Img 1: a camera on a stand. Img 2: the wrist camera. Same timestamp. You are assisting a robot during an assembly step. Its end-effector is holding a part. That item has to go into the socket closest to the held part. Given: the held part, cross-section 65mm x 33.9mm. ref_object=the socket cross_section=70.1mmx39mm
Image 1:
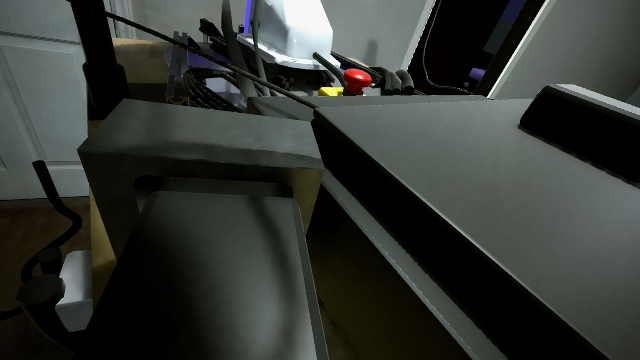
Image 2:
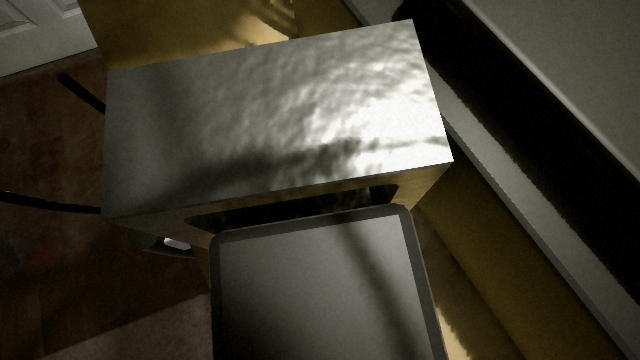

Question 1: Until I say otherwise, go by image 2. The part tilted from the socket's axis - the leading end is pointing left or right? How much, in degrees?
0.2 degrees left
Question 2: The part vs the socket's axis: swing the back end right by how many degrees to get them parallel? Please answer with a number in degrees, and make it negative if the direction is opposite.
-0.2
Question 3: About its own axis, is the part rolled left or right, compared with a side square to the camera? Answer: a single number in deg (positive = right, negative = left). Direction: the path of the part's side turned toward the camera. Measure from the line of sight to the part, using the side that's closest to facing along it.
-2.7
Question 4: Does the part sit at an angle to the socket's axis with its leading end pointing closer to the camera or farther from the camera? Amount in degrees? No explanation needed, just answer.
2.5 degrees farther
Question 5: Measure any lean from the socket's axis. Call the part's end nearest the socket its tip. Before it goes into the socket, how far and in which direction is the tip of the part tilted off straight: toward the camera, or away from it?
2.5° away from the camera
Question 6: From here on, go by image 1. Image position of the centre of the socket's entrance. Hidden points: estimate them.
(219, 210)
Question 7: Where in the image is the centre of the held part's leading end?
(228, 217)
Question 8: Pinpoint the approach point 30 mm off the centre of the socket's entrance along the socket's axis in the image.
(211, 262)
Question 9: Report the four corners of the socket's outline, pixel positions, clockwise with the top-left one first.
(130, 174), (295, 184), (284, 236), (145, 235)
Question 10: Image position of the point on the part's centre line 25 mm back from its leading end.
(223, 259)
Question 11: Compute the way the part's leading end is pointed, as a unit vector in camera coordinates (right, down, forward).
[-0.19, -0.59, 0.78]
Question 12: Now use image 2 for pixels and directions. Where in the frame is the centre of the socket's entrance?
(296, 213)
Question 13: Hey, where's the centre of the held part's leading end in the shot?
(310, 224)
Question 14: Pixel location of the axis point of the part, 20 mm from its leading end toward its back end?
(319, 283)
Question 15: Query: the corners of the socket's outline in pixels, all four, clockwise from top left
(175, 218), (402, 181), (386, 209), (219, 236)
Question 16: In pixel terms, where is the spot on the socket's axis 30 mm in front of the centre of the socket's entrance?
(308, 301)
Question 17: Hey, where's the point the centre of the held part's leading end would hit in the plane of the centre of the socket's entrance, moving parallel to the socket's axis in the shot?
(308, 211)
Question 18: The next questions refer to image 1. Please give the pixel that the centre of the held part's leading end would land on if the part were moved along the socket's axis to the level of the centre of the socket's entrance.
(229, 210)
